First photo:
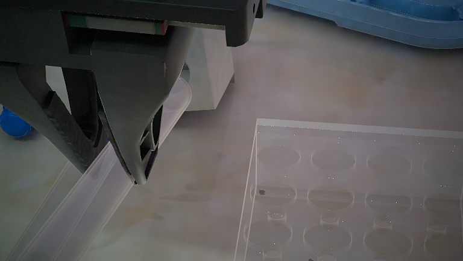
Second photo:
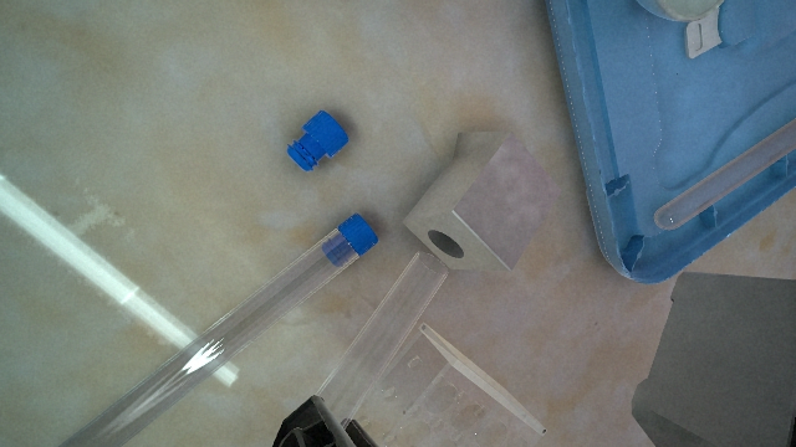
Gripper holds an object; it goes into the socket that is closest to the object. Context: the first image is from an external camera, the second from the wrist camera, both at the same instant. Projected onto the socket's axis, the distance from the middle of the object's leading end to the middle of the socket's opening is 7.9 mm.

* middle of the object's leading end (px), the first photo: (172, 93)
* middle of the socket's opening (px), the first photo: (168, 73)
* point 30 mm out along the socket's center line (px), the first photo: (149, 103)
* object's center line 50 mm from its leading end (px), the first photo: (136, 141)
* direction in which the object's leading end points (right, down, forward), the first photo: [0.19, -0.36, 0.91]
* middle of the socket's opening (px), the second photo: (445, 244)
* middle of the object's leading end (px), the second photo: (432, 263)
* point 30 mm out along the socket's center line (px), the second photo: (401, 305)
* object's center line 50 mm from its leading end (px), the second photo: (356, 373)
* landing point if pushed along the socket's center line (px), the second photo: (442, 248)
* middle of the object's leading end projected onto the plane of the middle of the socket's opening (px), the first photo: (177, 85)
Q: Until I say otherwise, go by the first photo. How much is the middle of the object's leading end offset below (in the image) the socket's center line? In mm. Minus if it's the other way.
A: +4.8
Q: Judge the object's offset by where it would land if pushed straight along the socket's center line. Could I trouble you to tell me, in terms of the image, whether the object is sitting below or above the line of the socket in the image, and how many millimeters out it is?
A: Below, 4.8 mm
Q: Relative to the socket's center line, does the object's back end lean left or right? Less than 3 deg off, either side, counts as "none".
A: none
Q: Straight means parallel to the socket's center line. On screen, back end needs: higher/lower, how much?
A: Lower, 3°
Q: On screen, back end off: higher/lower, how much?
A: Higher, 3°
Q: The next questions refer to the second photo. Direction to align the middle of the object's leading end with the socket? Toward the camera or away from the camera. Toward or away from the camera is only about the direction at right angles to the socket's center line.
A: toward
